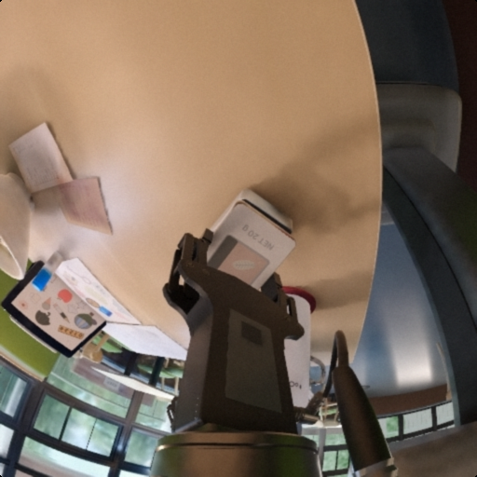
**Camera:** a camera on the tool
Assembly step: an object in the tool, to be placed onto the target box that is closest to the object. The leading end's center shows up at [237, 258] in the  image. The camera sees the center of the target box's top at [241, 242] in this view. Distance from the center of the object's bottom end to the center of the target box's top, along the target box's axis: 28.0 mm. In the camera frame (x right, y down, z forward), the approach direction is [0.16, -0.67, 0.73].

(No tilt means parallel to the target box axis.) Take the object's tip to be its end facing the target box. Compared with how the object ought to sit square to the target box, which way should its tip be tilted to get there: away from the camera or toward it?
Toward it

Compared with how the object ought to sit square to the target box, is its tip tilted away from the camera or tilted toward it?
Away from the camera

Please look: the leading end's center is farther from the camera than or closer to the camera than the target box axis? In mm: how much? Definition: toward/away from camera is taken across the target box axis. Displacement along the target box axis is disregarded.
closer, 6.2 mm

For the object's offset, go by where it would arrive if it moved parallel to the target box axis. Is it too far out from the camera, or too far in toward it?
Too far in toward the camera, 6.2 mm.
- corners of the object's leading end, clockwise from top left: [238, 197], [296, 239], [236, 308], [182, 276]
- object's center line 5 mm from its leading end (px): [237, 261]
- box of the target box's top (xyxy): [195, 195, 295, 276]
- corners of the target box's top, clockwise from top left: [242, 195], [295, 232], [240, 276], [195, 250]
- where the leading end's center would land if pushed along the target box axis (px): [242, 237]
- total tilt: 24°
